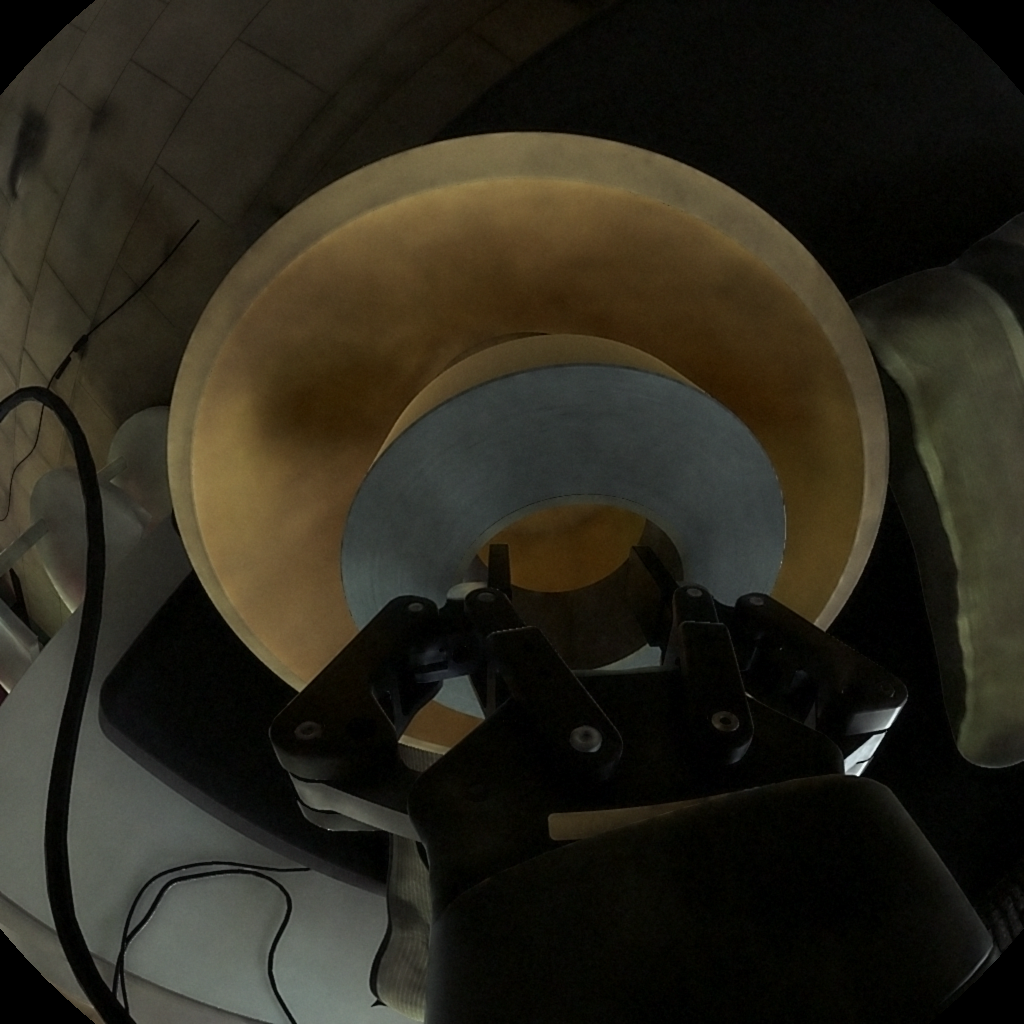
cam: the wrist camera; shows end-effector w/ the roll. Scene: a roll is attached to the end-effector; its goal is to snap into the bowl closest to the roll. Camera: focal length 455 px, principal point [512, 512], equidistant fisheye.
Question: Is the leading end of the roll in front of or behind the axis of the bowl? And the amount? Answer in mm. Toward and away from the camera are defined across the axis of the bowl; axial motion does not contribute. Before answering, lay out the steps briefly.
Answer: Leading end at [559, 523], bowl at [531, 535]
Gap along the axis ≈ 13.4 mm
Pushed straight in, it lands at [558, 507]
Its miss has a component of 28.7 px toward the viewer
Scale that way ≈ 1.85 px/mm
Offset = 28.7 / 1.85 = 15.5 mm
So: In front, 15.5 mm

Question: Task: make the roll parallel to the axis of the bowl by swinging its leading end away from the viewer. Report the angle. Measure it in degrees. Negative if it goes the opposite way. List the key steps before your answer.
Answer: If it were straight, the roll would be seen about 33° from end-on
It's seen about 33° from end-on
Its back end leans 33 - 33 = 0°
So: 0

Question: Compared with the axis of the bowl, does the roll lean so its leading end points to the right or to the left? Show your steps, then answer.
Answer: Leading end at [559, 523]
30 mm back along its center line: [568, 568]
If it were straight, that would be at [559, 569]
The difference has a component of 8.4 px to the right
At about 2.74 px/mm, that's 8.4 / 2.74 = 3.1 mm
Its back end leans asin(3.1 / 30) = 6° that way, so its leading end points to the left
So: Left

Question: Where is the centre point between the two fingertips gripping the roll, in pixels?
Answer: [566, 564]

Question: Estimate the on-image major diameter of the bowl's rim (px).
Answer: 523 px

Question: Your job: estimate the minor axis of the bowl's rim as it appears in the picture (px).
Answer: 460 px

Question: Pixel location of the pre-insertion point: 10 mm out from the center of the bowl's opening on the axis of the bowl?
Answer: [530, 548]
